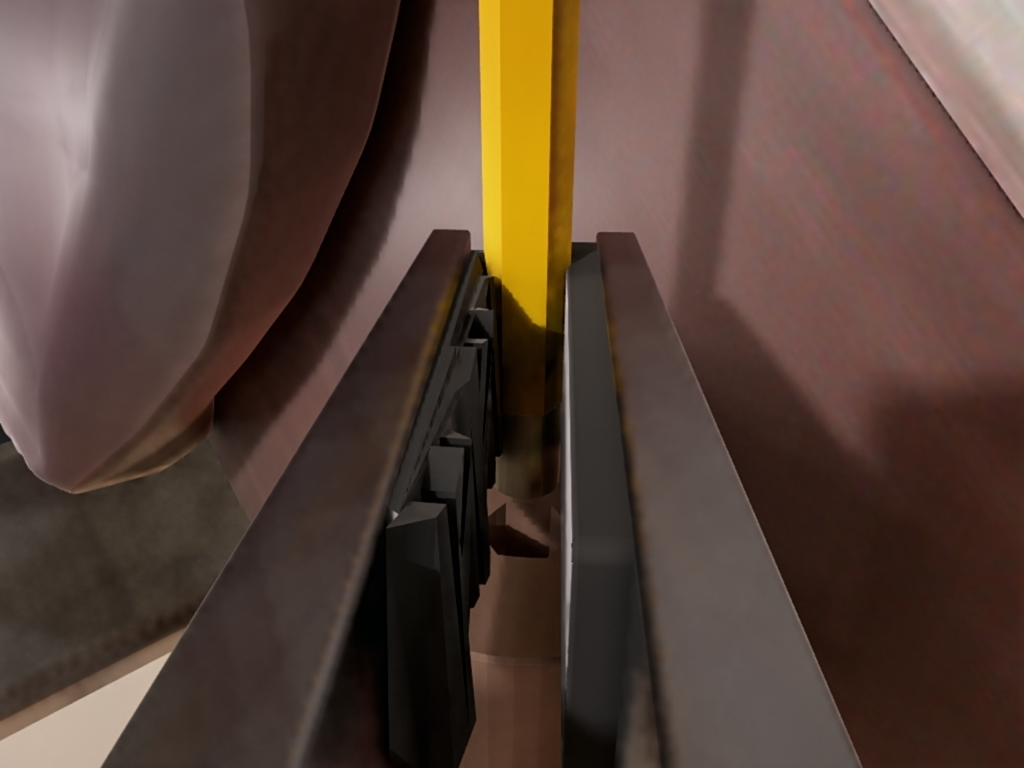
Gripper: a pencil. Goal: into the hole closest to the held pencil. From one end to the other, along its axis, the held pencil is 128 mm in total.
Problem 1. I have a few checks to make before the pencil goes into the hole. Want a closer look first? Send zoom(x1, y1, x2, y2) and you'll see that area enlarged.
zoom(360, 240, 840, 720)
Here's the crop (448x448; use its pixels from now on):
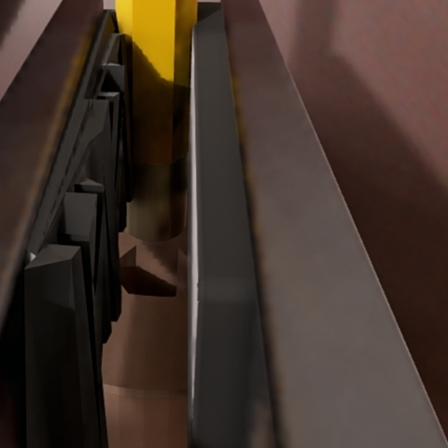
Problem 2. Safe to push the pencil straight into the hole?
Yes. It's lined up and straight, so push it straight in.
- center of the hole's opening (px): (154,269)
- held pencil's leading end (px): (154,222)
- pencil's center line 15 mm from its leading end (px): (155,105)
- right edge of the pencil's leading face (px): (186,223)
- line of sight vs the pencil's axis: 54°
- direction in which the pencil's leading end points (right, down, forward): [0.00, 0.87, 0.49]
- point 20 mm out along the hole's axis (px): (158,120)
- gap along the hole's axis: 6.8 mm
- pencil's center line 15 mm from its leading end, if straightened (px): (157,105)
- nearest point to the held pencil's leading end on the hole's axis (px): (155,222)
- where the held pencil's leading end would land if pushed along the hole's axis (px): (153,270)
